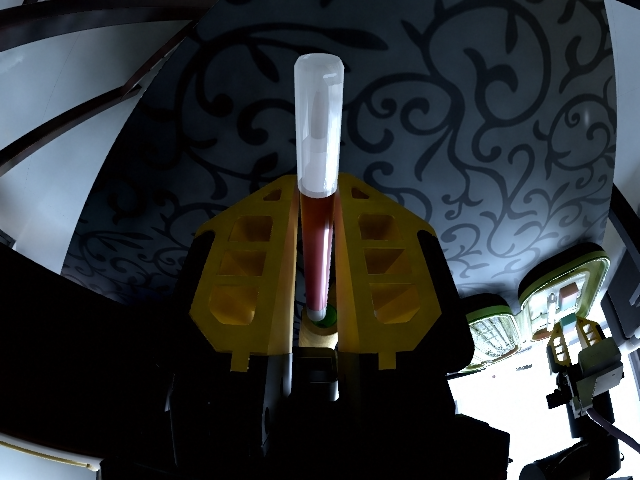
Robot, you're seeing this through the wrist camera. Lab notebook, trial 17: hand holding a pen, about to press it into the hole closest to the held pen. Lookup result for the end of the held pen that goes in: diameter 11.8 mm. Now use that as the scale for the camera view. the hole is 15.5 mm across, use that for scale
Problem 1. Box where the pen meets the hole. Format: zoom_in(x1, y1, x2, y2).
zoom_in(270, 260, 370, 360)
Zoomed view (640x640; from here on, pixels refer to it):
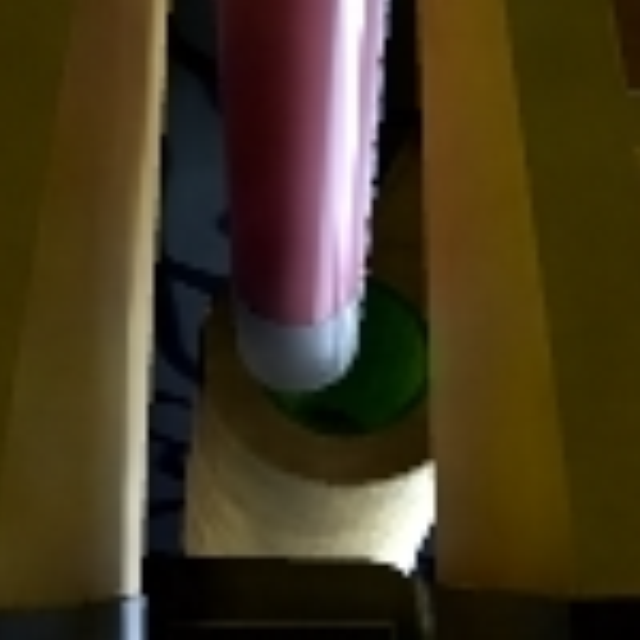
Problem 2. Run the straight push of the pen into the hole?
Not yet. Tilt the pen's back end 4° to the right, pivoting on its leading end. Move the pen 4.6 mm to the right. Then guide it straight in.
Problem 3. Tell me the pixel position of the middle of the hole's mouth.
[344, 352]
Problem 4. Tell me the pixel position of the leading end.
[296, 342]
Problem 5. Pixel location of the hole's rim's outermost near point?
[328, 426]
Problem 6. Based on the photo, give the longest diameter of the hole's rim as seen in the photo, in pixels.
163 px
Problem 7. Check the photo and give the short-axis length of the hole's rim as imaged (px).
145 px
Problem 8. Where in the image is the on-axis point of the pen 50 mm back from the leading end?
[299, 53]
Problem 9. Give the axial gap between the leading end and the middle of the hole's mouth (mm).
2.1 mm
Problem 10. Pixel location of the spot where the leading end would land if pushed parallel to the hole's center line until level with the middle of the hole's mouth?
[294, 351]
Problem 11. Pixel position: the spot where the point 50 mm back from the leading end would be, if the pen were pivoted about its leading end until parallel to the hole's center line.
[353, 49]
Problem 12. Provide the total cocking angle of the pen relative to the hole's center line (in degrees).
4°
